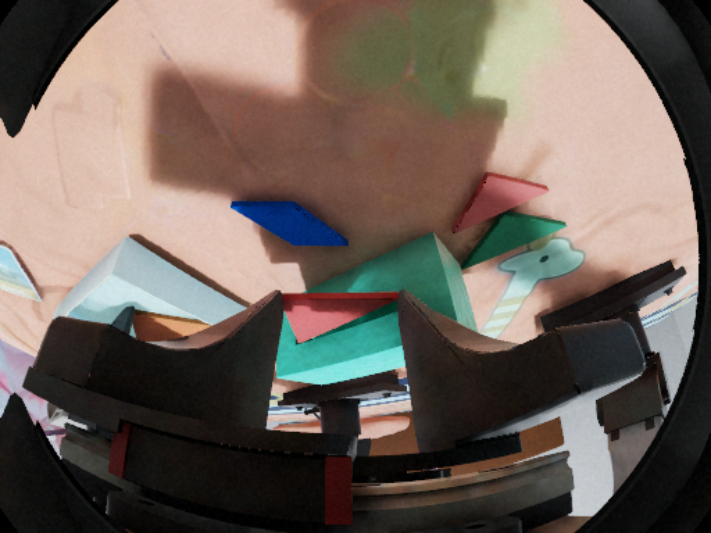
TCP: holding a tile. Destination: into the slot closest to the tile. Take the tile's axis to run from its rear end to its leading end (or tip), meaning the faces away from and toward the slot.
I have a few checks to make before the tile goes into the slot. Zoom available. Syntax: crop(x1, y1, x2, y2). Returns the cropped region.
crop(240, 170, 450, 380)
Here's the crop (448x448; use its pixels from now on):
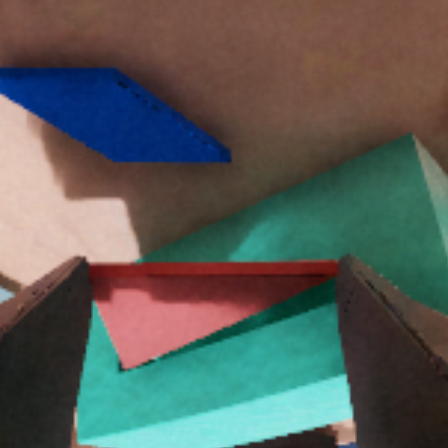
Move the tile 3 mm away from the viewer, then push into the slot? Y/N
No. Swing the tile's rear end 10 degrees toward the viewer, pivoting on its leading end. Then make that move, and push it straight in.
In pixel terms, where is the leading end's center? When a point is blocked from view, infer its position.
(217, 324)
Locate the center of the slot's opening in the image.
(224, 325)
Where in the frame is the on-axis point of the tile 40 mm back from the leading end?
(95, 274)
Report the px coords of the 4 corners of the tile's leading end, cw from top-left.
(128, 358), (337, 261), (338, 276), (127, 370)
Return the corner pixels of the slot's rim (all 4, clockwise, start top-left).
(117, 349), (359, 260), (365, 291), (117, 374)
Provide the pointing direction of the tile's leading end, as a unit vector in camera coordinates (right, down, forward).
[0.70, 0.41, 0.58]
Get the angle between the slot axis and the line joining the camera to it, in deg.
41 degrees
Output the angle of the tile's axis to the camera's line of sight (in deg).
52 degrees
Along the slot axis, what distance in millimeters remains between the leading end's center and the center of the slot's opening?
7 mm
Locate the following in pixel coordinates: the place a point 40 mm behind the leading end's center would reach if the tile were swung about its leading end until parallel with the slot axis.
(109, 282)
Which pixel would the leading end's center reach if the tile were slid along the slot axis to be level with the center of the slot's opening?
(232, 330)
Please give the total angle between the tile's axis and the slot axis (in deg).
10 degrees
